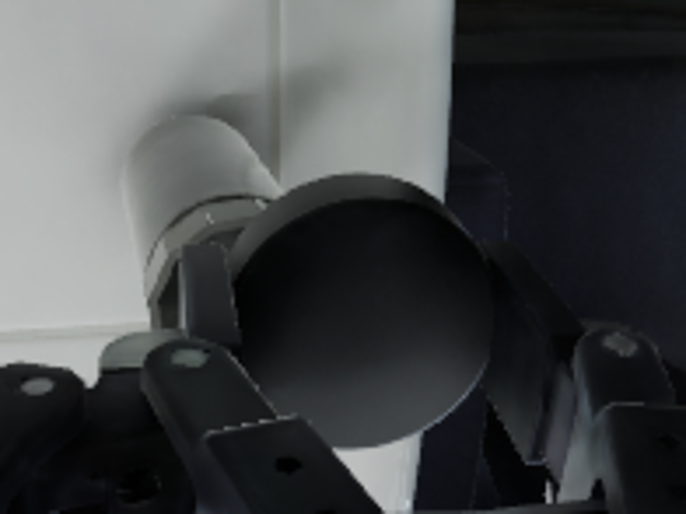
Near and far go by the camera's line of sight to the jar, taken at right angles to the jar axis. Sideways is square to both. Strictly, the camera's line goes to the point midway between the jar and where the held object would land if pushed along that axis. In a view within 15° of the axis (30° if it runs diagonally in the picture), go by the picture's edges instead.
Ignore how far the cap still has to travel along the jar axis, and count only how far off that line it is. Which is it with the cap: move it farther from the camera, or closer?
Move it farther from the camera, 6 mm.

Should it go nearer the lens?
No

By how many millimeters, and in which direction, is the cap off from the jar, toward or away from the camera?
6 mm toward the camera

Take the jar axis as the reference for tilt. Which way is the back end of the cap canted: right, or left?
It's canted left.

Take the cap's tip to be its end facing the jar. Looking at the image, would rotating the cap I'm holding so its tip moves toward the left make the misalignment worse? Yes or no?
No

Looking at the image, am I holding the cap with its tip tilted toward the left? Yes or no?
No

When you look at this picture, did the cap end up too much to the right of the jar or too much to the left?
right

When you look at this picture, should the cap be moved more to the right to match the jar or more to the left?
left
